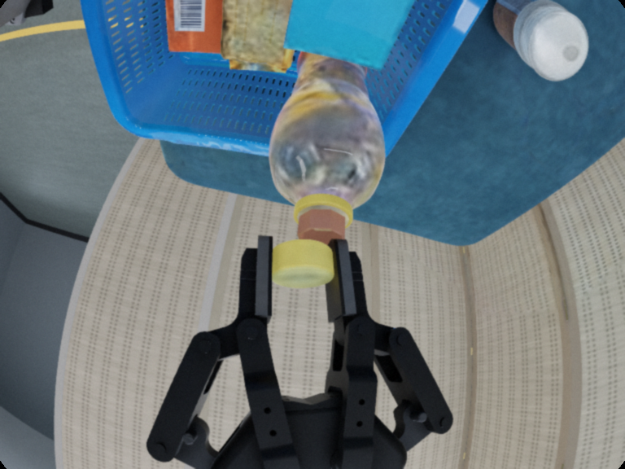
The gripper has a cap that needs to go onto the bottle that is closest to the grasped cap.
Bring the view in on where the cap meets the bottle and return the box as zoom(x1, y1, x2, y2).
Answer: zoom(240, 170, 410, 340)
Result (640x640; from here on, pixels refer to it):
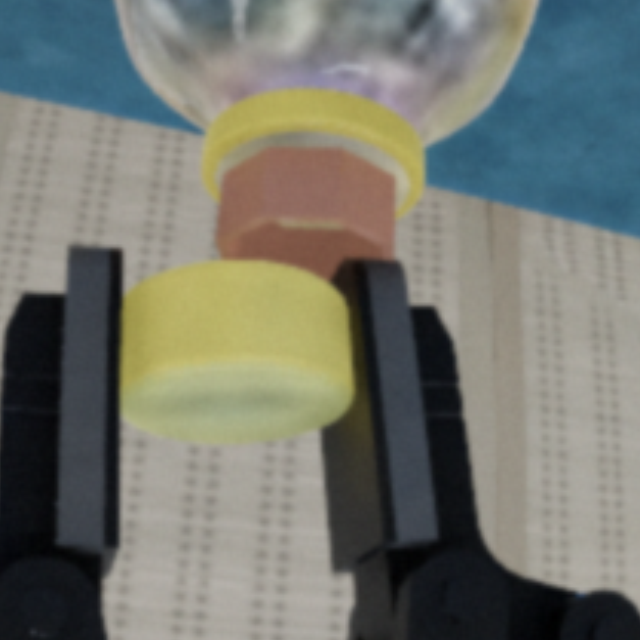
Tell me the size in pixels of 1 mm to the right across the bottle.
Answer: 7.8
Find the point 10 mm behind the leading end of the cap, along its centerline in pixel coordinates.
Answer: [233, 383]
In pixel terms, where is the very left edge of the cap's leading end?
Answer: [116, 311]
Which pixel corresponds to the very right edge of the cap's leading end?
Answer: [346, 306]
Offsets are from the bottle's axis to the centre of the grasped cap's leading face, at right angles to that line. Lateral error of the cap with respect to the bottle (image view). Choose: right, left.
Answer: Left
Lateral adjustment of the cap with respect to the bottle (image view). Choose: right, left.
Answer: Right
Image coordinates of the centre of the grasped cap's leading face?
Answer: [231, 309]
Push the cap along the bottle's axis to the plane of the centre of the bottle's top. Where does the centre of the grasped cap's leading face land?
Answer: [236, 259]
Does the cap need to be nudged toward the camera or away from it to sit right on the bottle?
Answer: Toward it
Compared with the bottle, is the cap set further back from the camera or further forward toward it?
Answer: Further back
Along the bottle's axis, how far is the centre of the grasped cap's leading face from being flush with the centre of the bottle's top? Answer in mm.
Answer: 7.1 mm
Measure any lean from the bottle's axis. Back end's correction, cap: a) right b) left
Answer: b
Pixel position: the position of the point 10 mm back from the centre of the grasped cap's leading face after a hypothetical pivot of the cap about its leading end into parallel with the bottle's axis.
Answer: [223, 383]
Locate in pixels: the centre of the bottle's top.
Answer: [307, 259]
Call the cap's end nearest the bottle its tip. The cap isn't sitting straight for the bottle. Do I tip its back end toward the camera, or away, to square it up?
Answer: Away
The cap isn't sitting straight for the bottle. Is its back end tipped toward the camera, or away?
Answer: Toward
